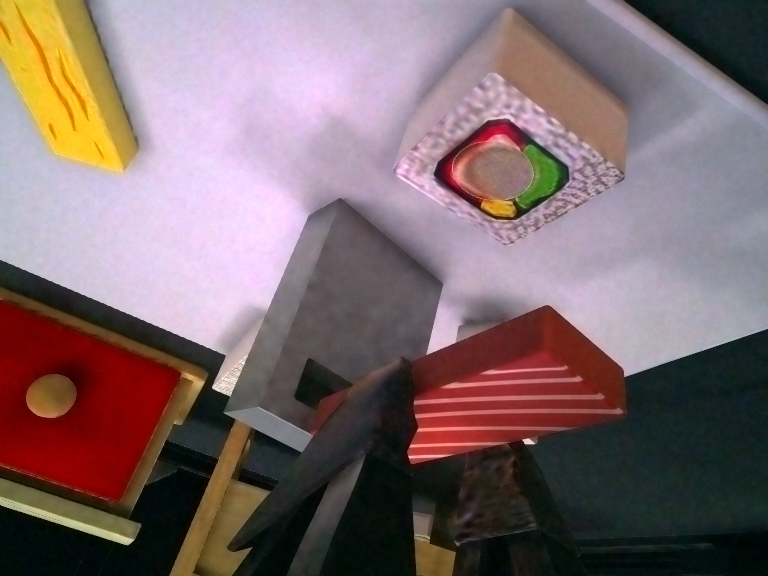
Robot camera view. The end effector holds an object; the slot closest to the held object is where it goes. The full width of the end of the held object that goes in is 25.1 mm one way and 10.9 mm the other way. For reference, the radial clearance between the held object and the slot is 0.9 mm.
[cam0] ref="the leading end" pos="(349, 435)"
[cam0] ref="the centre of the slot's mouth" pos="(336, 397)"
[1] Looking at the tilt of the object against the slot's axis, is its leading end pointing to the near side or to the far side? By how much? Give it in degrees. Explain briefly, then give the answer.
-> If it were straight, the object would be seen about 40° from end-on
It's seen about 38° from end-on
Its back end leans 40 - 38 = 2° to the near side, so its leading end points to the far side
=> far side, 2°
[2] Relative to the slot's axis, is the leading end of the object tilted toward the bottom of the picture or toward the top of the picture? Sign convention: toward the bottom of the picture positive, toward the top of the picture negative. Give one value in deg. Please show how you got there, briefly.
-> Leading end at (349, 435)
50 mm back along its center line: (486, 393)
If it were straight, that would be at (498, 423)
The difference has a component of 31.4 px toward the top of the picture
At about 4.79 px/mm, that's 31.4 / 4.79 = 6.6 mm
Its back end leans asin(6.6 / 50) = 8° that way, so its leading end points toward the bottom of the picture
=> +8
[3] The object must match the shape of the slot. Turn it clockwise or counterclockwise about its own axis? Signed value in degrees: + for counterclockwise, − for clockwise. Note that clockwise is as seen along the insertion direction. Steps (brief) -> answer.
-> Across its leading end, its midline runs from (344, 454) to (354, 418)
Matched to the slot, that would run from (345, 454) to (353, 417)
So it's rolled about 2° clockwise
=> +2
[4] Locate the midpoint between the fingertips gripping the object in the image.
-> (445, 392)
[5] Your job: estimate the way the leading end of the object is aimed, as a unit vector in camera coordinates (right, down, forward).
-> [-0.63, 0.37, 0.69]
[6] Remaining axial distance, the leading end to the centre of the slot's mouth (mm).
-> 4.9 mm
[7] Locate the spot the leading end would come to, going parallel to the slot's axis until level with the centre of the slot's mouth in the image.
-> (338, 436)
